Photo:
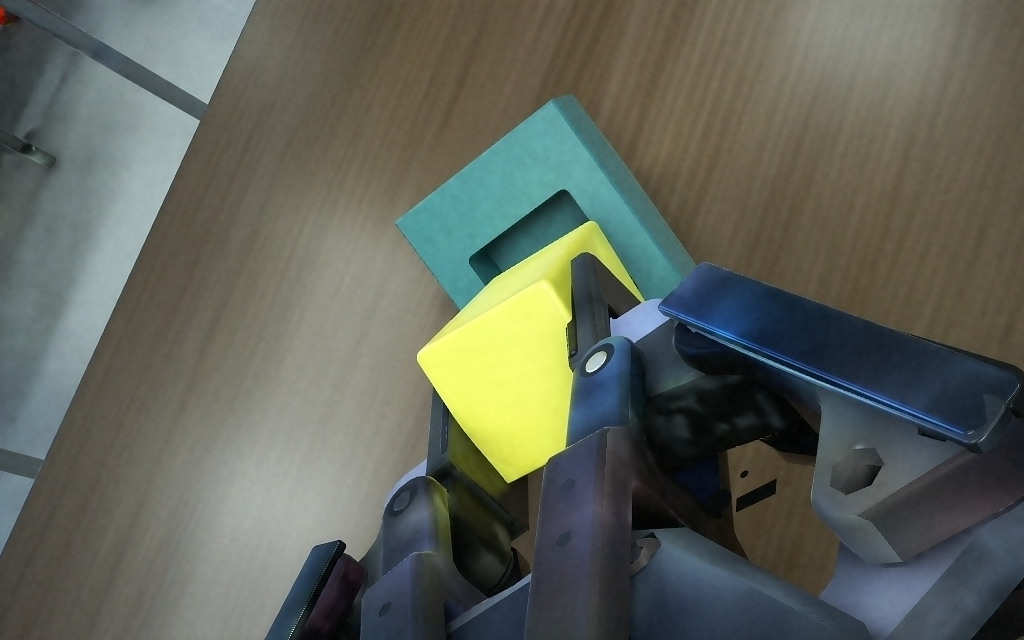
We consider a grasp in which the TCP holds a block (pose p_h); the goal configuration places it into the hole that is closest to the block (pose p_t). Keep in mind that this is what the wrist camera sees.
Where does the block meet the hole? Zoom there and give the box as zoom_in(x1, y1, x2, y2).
zoom_in(290, 120, 710, 540)
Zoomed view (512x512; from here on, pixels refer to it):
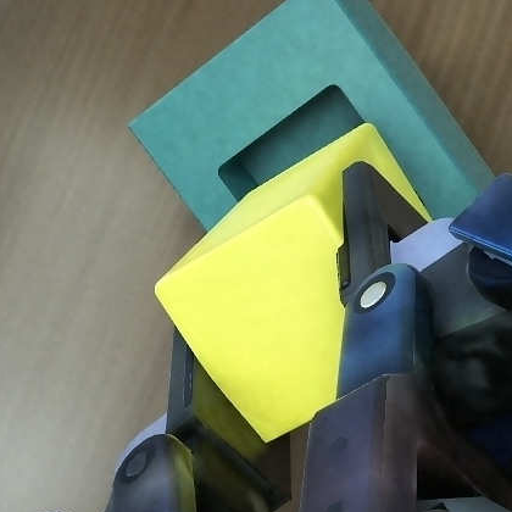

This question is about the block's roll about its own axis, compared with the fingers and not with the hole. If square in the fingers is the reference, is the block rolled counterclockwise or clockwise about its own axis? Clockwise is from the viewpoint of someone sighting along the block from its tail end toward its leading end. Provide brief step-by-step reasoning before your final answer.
Across its leading end, its midline runs from (305, 158) to (387, 287)
Square in the fingers, that would run from (299, 162) to (394, 283)
So it's rolled about 6° clockwise
Answer: Clockwise

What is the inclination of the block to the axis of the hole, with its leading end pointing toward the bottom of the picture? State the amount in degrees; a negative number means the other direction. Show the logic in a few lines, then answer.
Leading end at (346, 223)
50 mm back along its center line: (293, 307)
If it were straight, that would be at (292, 301)
The difference has a component of 5.3 px toward the bottom of the picture
At about 6.21 px/mm, that's 5.3 / 6.21 = 0.9 mm
Its tail end leans asin(0.9 / 50) = 1° that way, so its leading end points toward the top of the picture
Answer: -1

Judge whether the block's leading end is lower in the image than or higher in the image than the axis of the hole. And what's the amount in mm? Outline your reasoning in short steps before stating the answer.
Leading end at (346, 223), hole at (320, 190)
Gap along the axis ≈ 8.0 mm
Pushed straight in, it lands at (353, 213)
Its miss has a component of 21.8 px toward the bottom of the picture
Scale that way ≈ 4.92 px/mm
Offset = 21.8 / 4.92 = 4.4 mm
Answer: Lower, 4.4 mm

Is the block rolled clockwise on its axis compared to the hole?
Yes

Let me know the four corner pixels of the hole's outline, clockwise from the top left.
(214, 170), (335, 80), (429, 210), (305, 293)

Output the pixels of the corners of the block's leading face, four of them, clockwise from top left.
(243, 195), (370, 119), (452, 252), (324, 322)
